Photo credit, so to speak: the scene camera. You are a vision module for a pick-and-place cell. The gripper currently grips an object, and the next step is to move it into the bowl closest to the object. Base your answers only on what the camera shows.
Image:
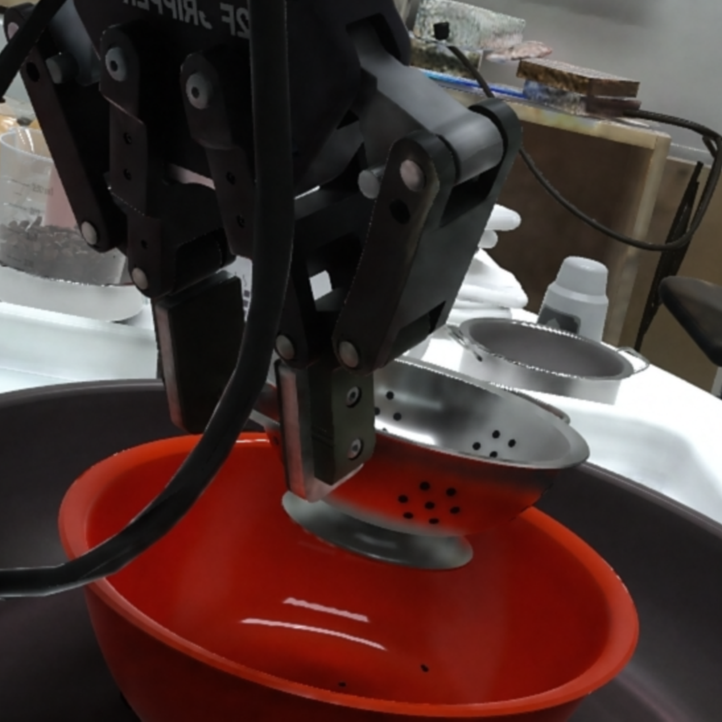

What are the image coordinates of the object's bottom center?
(377, 527)

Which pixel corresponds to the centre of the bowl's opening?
(353, 546)

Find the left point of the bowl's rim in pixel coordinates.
(87, 484)

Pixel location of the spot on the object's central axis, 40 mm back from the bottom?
(416, 396)

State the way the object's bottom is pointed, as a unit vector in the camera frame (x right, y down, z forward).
[-0.28, 0.94, 0.19]

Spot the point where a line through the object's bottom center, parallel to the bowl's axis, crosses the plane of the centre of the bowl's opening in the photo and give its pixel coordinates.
(374, 538)

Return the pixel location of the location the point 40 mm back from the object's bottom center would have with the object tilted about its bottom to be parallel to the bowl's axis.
(407, 397)

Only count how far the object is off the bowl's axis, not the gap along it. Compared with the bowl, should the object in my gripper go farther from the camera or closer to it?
It should go closer to the camera.

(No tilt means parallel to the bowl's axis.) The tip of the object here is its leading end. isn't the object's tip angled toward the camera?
yes

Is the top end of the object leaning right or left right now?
Right
